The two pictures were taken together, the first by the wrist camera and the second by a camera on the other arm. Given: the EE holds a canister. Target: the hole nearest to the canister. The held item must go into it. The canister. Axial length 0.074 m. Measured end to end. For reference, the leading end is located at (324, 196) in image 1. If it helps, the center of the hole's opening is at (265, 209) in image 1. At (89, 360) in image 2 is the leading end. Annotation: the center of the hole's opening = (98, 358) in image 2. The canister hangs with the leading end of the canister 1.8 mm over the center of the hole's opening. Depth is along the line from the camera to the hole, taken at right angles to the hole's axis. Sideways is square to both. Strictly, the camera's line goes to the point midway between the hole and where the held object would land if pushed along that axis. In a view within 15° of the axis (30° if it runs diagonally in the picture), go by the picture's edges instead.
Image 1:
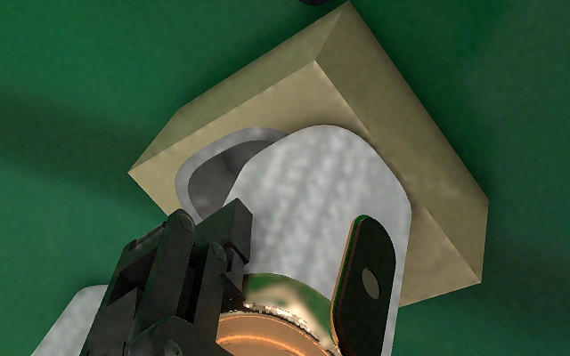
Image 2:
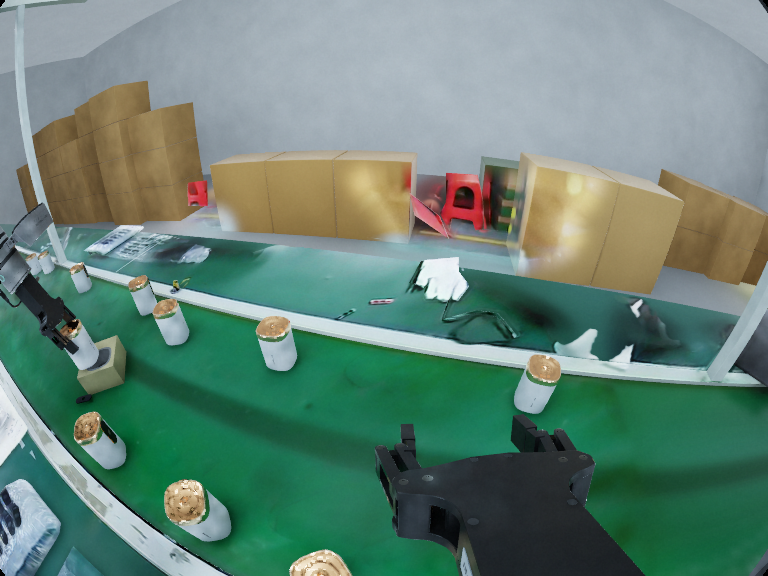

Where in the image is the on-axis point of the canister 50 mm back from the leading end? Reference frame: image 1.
(286, 313)
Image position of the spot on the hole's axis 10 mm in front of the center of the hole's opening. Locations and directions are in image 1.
(255, 228)
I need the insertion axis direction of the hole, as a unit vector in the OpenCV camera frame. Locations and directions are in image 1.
[0.29, -0.58, 0.76]
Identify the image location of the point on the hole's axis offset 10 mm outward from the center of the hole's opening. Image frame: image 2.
(96, 354)
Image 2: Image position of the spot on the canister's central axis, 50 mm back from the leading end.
(75, 339)
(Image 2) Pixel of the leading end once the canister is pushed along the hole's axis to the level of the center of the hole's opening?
(89, 360)
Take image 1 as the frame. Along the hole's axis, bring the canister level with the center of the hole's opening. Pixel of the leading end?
(325, 193)
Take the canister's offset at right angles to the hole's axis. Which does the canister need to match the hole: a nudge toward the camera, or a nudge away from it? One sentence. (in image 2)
It needs a nudge toward the camera.
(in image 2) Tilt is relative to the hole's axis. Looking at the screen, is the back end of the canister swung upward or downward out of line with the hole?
downward
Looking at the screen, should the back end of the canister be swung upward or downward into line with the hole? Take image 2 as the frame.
upward
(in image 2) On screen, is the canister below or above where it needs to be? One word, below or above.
below
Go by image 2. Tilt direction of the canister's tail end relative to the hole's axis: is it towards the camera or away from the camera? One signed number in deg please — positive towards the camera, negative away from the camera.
-2
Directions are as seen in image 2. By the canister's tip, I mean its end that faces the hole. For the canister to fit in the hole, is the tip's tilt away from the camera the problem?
No
